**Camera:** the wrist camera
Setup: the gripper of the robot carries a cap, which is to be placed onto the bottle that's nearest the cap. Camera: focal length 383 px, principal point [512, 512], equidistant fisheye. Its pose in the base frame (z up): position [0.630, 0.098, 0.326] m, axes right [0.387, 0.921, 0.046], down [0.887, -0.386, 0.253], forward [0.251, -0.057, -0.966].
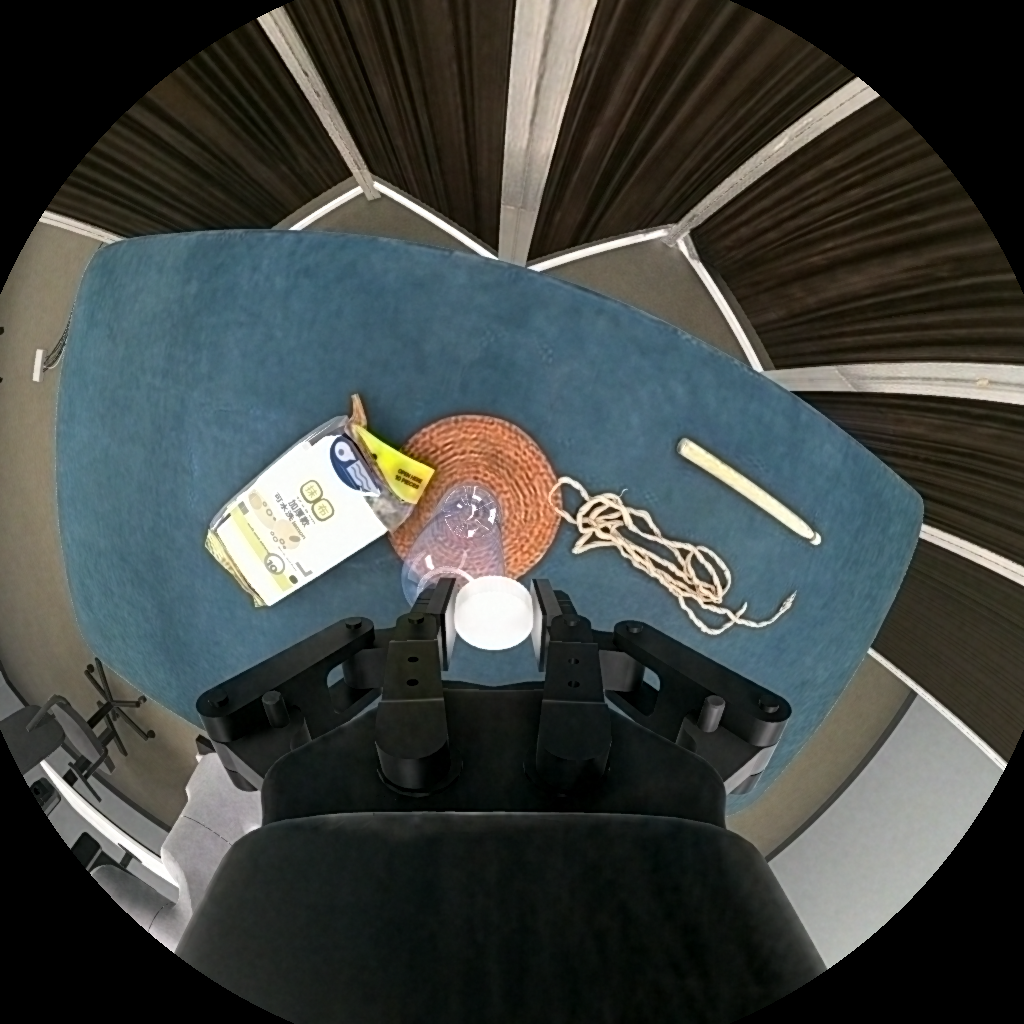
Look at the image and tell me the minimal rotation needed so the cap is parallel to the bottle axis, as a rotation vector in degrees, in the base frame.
[-6, -11, 0]
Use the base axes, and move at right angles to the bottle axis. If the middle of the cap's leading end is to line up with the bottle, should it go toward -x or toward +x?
-x
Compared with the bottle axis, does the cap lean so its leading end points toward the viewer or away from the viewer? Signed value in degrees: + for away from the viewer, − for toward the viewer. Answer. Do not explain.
-12
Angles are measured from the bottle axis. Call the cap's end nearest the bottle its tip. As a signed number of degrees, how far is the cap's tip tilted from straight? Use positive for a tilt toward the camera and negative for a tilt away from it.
+12°
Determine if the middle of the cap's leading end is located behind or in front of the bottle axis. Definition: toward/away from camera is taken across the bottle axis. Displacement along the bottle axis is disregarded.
In front
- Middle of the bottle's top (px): [448, 596]
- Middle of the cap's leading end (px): [493, 606]
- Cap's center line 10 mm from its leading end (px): [493, 622]
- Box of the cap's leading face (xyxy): [455, 575, 532, 633]
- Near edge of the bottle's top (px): [451, 566]
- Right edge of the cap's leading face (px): [532, 609]
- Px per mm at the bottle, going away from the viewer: 1.9
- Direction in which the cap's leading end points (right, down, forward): [-0.03, -0.45, 0.89]
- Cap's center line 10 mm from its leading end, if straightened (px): [494, 618]
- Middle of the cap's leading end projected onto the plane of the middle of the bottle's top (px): [493, 582]
